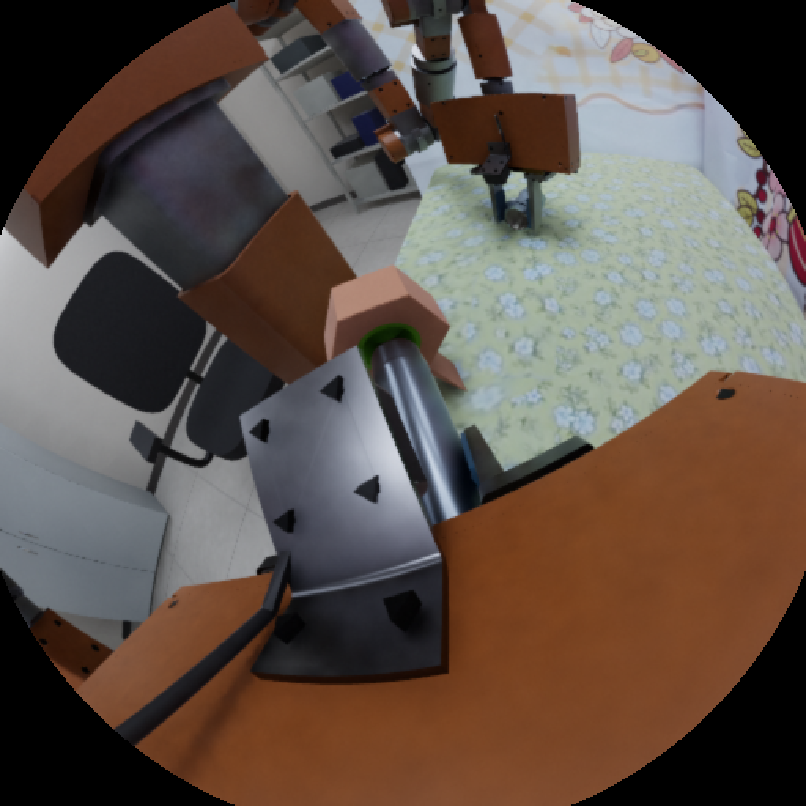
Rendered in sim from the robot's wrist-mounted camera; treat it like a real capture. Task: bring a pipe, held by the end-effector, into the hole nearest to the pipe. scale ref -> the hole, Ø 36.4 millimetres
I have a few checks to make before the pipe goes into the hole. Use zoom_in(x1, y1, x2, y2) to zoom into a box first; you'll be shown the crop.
zoom_in(200, 220, 540, 560)
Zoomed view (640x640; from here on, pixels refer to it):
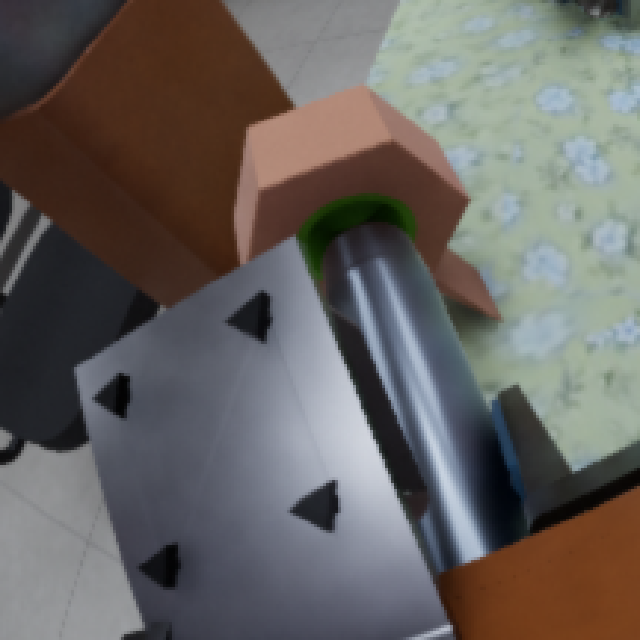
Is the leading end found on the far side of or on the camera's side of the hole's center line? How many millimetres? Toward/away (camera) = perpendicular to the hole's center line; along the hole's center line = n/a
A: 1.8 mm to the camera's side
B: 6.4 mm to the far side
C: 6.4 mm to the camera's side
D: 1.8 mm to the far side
C
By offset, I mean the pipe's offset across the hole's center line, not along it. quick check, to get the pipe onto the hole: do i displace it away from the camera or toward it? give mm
away from the camera, 6.4 mm
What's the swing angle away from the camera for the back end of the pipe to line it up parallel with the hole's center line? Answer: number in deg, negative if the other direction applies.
2
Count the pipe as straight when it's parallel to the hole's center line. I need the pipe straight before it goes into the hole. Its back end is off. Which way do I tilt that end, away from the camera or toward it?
Away from the camera.
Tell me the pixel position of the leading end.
x=366, y=255
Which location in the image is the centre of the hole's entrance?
x=356, y=241
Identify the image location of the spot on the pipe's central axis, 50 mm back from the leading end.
x=413, y=385
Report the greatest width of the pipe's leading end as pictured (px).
92 px
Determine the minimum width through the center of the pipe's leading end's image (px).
63 px
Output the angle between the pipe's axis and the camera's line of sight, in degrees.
47°
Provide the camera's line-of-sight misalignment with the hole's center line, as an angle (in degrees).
47°
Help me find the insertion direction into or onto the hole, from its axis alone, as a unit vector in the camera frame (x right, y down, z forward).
[-0.26, -0.80, 0.53]
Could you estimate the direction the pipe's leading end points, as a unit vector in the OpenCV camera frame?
[-0.27, -0.78, 0.56]
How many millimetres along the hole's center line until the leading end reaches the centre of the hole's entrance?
13.1 mm
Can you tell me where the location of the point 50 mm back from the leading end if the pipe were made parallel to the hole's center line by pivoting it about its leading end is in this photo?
x=412, y=388
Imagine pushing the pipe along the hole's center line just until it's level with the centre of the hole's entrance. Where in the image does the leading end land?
x=356, y=227
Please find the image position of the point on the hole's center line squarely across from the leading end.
x=365, y=269
